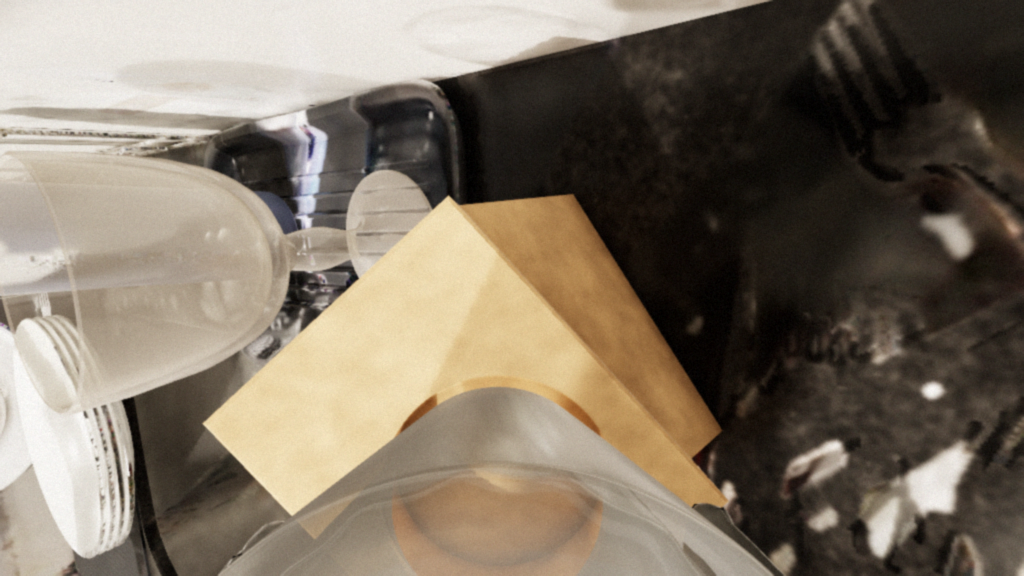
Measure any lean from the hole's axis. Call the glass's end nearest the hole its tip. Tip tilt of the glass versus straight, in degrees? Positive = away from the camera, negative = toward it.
+11°
